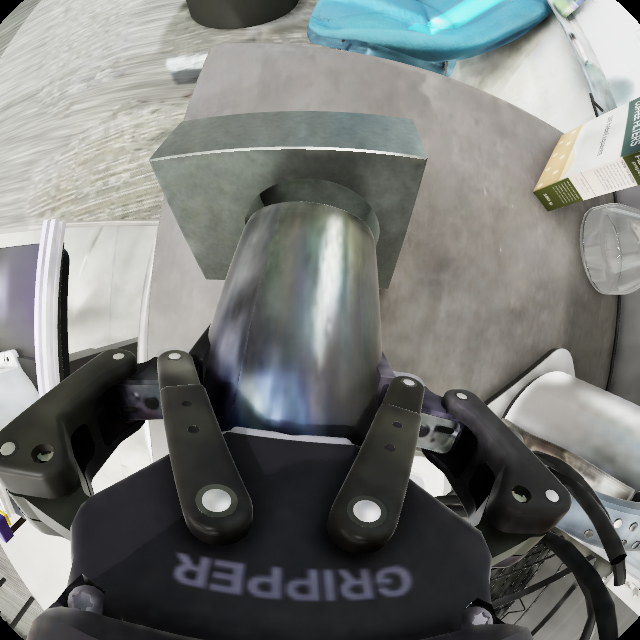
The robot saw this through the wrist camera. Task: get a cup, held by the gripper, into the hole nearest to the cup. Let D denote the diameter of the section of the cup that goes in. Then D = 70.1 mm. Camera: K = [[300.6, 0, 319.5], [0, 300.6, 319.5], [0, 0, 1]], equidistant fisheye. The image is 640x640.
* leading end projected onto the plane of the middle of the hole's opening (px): (313, 211)
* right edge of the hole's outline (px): (377, 243)
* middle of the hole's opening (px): (311, 233)
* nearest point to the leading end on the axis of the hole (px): (308, 255)
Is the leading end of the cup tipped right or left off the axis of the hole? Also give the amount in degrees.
0°
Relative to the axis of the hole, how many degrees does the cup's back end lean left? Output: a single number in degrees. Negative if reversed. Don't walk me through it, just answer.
0
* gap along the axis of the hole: 16.2 mm
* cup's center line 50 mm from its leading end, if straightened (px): (298, 328)
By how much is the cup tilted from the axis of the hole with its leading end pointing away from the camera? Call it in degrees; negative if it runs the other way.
-19
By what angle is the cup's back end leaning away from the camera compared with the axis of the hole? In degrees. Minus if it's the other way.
19
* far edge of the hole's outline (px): (306, 272)
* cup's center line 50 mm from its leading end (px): (296, 339)
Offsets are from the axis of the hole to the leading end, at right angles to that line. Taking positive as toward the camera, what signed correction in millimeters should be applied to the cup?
-16.3 mm
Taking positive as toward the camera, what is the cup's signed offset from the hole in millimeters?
+16.3 mm
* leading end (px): (310, 233)
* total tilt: 19°
